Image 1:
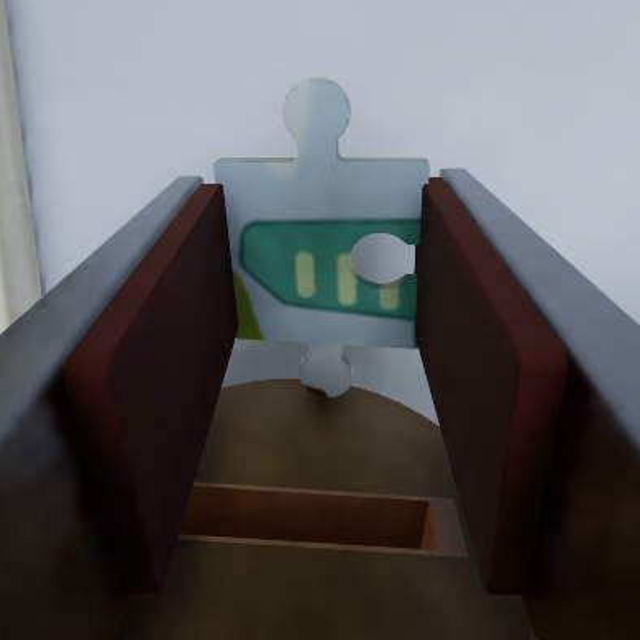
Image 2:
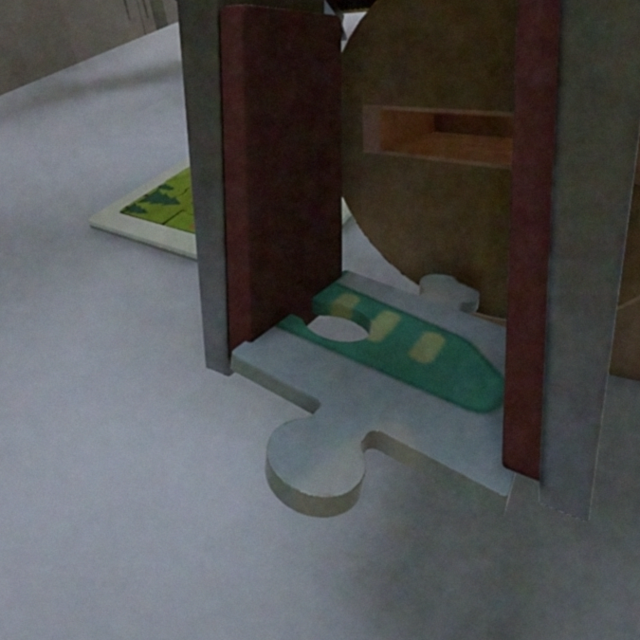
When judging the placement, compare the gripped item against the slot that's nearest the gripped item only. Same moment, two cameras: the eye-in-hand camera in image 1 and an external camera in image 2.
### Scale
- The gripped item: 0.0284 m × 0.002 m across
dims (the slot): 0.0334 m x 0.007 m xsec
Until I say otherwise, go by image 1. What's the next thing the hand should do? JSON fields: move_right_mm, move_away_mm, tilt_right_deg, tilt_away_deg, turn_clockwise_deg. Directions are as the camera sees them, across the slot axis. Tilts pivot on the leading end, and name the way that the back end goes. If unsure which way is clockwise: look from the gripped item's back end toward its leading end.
{"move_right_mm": -3.0, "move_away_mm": -23.1, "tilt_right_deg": 5, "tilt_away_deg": 2, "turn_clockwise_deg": -7}

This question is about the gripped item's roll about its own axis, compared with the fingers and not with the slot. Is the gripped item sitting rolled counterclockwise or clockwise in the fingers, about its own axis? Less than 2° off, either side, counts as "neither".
clockwise
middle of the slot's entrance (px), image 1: (297, 515)
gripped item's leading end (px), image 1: (326, 393)
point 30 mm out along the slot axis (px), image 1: (308, 298)
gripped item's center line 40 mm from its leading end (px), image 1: (318, 150)
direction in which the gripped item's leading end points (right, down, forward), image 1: [0.04, 0.91, 0.42]
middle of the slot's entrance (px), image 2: (484, 138)
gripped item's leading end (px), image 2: (456, 283)
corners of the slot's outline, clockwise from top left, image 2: (380, 109), (622, 122), (618, 177), (380, 150)
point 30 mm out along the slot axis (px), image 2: (390, 180)
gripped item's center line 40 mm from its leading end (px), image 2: (340, 431)
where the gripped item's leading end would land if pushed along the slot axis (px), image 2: (457, 283)
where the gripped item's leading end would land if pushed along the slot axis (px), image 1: (326, 395)

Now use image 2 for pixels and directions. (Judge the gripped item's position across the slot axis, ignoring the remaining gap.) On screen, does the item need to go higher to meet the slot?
Yes

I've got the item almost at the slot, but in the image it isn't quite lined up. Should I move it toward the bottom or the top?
top

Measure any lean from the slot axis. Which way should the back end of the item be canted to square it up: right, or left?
It should be canted left.

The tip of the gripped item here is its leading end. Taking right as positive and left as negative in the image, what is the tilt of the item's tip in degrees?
-5°
